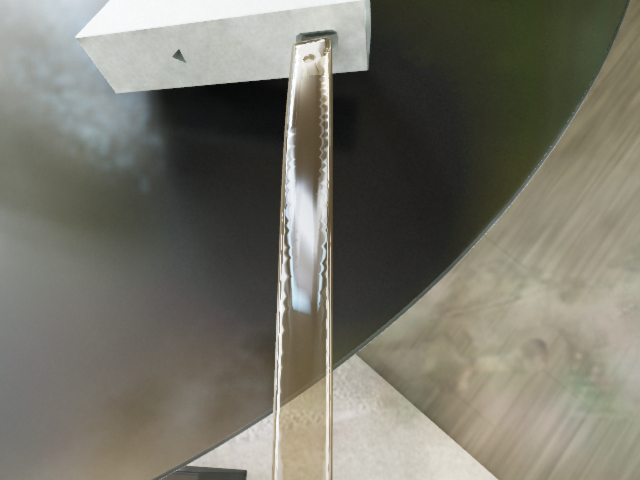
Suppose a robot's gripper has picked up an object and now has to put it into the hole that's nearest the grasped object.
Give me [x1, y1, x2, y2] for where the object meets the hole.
[270, 10, 420, 160]
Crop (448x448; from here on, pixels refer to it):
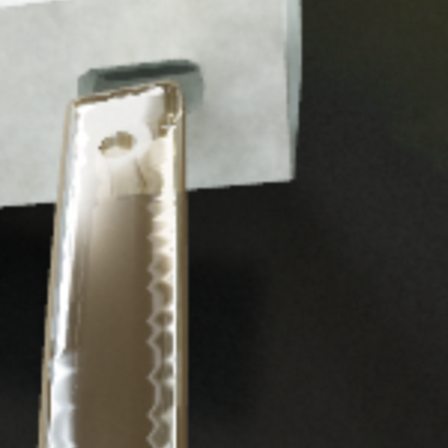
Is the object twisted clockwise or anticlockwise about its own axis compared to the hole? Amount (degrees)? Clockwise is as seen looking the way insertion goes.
anticlockwise, 2°
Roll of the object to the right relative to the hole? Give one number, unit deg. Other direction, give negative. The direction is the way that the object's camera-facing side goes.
-2
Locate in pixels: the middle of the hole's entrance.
(140, 91)
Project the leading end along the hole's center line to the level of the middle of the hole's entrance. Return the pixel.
(127, 94)
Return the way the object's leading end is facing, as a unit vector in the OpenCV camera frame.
[0.01, -0.88, 0.47]
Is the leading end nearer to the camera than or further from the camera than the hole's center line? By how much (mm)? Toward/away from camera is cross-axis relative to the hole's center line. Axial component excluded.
further, 1 mm
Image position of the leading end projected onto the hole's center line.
(138, 99)
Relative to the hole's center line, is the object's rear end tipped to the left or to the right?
right
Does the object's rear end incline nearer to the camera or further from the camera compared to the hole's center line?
further
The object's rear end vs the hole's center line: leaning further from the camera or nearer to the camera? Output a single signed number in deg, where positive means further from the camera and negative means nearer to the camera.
2
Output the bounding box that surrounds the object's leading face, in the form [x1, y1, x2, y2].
[67, 73, 184, 128]
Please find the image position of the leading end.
(125, 102)
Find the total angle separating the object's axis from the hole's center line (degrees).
7°
